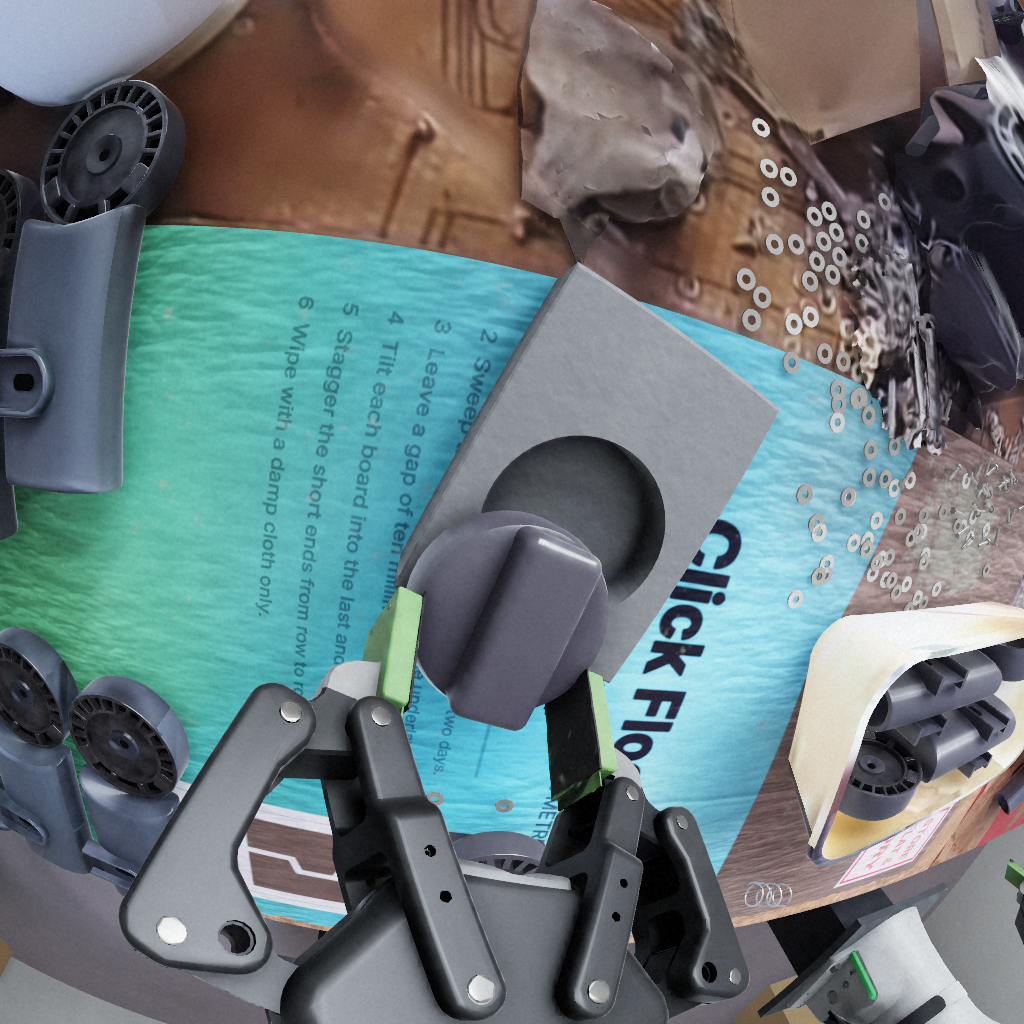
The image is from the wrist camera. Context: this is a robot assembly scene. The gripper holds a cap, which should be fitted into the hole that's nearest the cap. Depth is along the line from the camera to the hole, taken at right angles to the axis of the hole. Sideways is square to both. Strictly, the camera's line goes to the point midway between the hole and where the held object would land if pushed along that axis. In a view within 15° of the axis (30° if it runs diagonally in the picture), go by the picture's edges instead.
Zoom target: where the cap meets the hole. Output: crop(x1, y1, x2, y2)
crop(200, 290, 790, 880)
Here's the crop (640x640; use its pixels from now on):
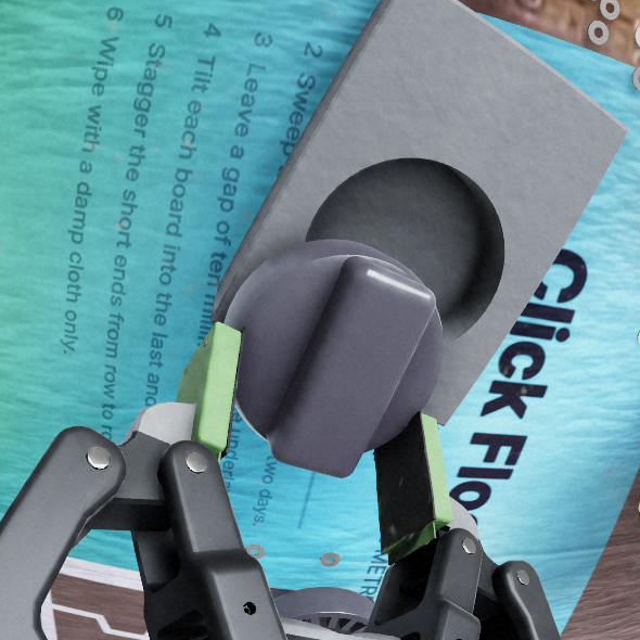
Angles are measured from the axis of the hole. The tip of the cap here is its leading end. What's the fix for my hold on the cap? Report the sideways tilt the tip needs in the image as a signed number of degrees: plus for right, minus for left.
10°
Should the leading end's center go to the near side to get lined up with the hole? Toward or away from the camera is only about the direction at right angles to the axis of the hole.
yes
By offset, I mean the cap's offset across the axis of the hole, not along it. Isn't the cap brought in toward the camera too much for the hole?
No
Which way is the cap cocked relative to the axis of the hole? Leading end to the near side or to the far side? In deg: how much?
1° to the far side
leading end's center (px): (327, 343)
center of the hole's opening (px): (407, 263)
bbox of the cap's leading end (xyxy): [221, 239, 425, 436]
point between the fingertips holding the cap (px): (316, 386)
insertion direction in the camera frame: [-0.12, -0.26, 0.96]
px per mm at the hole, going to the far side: 3.1
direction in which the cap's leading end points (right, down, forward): [-0.26, -0.16, 0.95]
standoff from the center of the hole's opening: 7 mm
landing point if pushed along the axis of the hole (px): (324, 333)
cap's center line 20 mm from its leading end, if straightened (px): (335, 375)
